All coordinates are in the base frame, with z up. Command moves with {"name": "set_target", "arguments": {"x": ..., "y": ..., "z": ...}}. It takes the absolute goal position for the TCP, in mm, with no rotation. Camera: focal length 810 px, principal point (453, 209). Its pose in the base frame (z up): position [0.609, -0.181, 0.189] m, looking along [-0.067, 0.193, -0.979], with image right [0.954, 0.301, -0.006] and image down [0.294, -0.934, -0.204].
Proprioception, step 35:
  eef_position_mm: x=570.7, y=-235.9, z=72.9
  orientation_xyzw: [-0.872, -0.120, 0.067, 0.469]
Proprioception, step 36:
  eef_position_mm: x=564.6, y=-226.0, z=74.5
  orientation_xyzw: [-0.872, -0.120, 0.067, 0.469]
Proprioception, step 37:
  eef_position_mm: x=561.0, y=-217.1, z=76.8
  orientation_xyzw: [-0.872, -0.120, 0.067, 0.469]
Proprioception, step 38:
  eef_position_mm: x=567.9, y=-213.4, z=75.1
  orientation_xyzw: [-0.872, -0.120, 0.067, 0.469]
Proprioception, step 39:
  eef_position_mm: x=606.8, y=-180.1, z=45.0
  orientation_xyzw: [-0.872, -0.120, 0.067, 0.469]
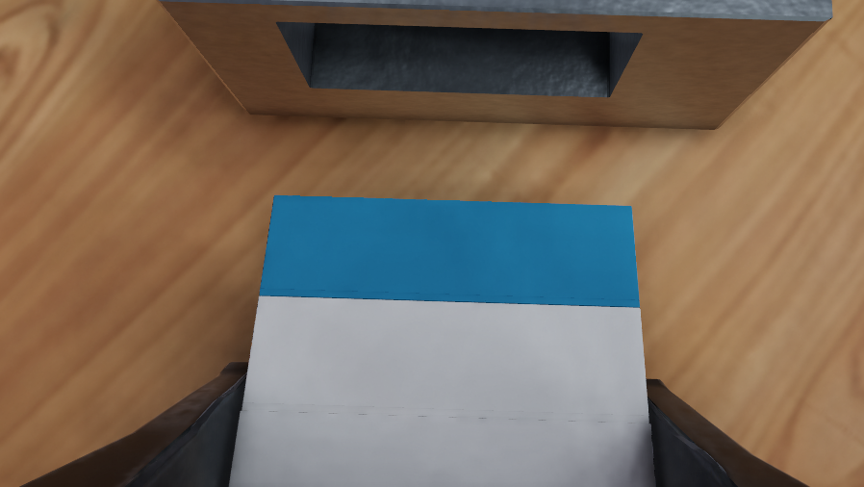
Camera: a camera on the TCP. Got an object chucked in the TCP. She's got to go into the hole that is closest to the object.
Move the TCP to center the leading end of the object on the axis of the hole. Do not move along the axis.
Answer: {"name": "set_target", "arguments": {"x": 606.9, "y": -180.1, "z": 49.2}}
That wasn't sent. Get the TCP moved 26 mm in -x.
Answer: {"name": "set_target", "arguments": {"x": 580.8, "y": -180.1, "z": 45.0}}
